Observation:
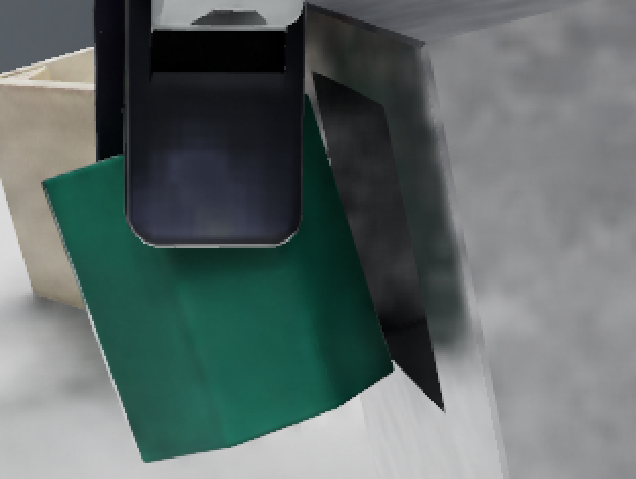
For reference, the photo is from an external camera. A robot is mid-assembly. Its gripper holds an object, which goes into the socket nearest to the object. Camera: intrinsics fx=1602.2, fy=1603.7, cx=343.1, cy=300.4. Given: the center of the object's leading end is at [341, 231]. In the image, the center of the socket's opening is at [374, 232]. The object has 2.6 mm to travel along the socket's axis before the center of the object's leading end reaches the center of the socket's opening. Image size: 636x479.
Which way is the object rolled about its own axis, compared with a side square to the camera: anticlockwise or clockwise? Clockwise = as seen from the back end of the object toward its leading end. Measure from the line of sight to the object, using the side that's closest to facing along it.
Clockwise

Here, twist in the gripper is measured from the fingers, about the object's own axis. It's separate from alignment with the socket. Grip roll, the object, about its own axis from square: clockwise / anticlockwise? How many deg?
6° anticlockwise

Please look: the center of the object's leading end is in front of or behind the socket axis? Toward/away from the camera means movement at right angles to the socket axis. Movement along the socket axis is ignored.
Behind

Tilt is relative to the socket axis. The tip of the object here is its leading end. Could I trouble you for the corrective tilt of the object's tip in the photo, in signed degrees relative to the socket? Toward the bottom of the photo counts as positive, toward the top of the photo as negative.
+3°

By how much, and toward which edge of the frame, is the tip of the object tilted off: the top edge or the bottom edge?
3° toward the top edge

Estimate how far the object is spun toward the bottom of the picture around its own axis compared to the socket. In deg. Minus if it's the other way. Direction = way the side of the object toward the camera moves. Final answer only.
-11

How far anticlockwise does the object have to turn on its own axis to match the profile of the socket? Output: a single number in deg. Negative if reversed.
-11

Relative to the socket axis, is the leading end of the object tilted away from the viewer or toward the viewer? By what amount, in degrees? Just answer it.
0°

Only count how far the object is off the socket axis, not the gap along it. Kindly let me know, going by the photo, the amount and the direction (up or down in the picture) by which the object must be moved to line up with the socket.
Down, 1.3 mm

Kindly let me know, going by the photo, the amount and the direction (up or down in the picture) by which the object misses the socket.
Up, 1.3 mm

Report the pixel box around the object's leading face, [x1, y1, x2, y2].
[287, 91, 399, 372]

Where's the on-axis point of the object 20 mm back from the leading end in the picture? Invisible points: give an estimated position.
[207, 276]

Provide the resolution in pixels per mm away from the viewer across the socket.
1.6

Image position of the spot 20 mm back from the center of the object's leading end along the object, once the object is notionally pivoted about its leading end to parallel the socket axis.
[205, 268]

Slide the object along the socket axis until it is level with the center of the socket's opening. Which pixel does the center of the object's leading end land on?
[359, 227]
